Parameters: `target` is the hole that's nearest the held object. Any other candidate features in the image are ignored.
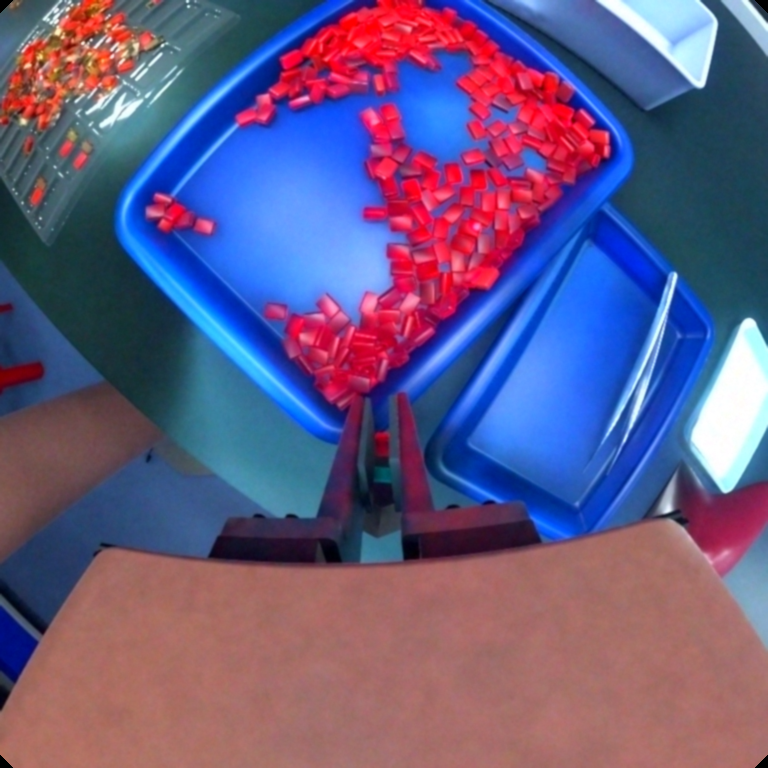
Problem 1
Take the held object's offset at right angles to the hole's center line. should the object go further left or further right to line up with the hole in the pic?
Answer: further right
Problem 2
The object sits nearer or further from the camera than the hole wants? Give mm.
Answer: Further, 5.1 mm.
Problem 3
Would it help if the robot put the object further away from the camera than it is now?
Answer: No
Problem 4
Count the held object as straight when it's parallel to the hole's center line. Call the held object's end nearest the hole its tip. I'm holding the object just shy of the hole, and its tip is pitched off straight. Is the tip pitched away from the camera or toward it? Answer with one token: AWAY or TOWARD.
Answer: AWAY
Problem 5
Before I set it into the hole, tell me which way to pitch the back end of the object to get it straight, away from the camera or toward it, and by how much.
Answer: Away from the camera by 16°
